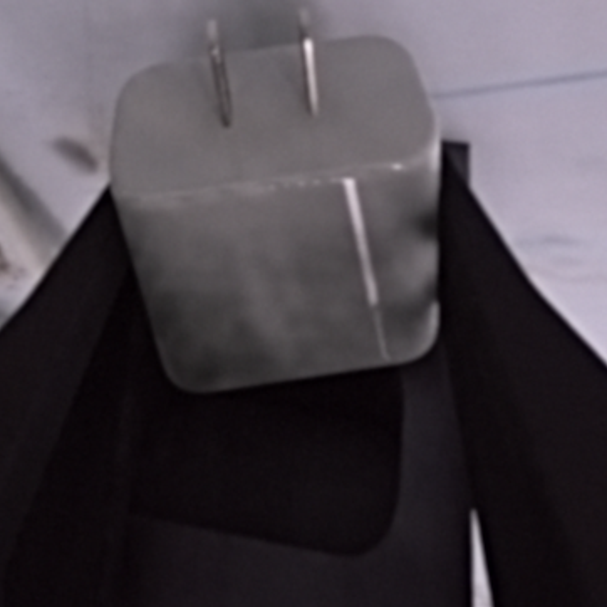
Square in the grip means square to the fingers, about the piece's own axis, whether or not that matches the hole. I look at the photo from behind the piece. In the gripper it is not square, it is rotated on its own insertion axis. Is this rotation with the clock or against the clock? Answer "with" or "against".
against

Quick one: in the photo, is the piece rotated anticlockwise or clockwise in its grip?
It's rotated anticlockwise in its grip.

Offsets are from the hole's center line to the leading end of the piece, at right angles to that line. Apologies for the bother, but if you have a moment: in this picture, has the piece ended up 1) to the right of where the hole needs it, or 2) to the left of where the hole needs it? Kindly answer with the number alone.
1

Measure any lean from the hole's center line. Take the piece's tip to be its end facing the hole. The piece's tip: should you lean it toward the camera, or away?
away

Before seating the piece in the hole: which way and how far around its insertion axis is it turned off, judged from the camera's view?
counterclockwise 17°

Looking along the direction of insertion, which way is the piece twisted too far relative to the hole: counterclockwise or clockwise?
counterclockwise

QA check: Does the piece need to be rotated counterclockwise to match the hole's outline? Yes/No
No

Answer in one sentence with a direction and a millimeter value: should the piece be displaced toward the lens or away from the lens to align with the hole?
It should be displaced 14.9 mm toward the lens.

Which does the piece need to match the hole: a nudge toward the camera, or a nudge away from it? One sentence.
It needs a nudge toward the camera.

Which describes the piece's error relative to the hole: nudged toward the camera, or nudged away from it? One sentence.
It's nudged away from the camera.
